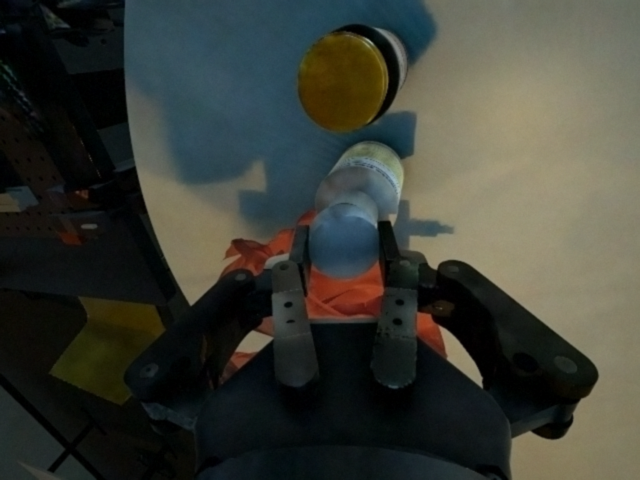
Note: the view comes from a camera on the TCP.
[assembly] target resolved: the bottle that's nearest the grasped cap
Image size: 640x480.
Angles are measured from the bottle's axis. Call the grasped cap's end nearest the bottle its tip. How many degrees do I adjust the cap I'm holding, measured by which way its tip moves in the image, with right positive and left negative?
16°

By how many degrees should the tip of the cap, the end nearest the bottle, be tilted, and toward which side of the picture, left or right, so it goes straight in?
16° to the right

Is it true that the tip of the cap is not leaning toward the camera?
Yes

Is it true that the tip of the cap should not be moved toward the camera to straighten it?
No

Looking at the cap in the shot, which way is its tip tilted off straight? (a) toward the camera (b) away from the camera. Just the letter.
b
